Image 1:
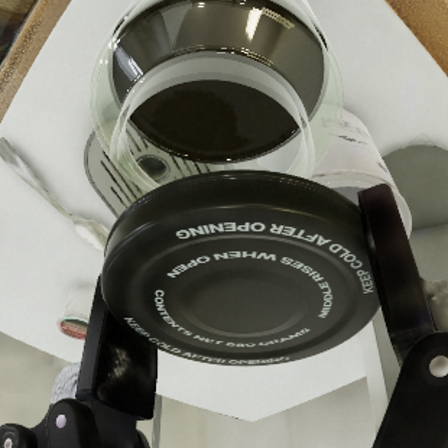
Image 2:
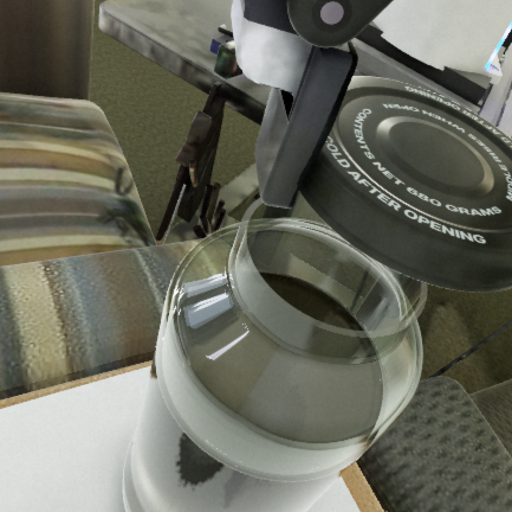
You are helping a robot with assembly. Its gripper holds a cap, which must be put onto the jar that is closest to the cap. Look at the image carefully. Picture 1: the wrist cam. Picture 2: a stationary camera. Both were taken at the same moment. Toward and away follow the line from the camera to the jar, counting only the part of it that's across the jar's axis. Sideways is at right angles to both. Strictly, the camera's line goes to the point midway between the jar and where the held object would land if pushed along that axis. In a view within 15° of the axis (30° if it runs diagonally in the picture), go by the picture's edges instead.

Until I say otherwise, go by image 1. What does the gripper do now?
Move the cap 0.9 cm to the left and 0.6 cm toward the viewer. Then guide it straight on.
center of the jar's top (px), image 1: (211, 166)
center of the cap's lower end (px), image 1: (243, 274)
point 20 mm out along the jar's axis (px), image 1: (209, 214)
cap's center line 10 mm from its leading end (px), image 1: (243, 310)
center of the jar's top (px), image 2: (337, 253)
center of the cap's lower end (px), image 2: (418, 184)
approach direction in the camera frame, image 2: [-0.35, 0.67, 0.65]
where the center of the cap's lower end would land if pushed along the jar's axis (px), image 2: (359, 278)
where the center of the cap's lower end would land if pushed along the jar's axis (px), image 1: (241, 181)

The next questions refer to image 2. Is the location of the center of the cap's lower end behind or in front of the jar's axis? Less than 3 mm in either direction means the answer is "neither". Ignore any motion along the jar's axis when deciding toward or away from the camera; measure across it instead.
in front

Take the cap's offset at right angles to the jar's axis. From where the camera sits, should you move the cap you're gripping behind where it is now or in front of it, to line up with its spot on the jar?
Behind
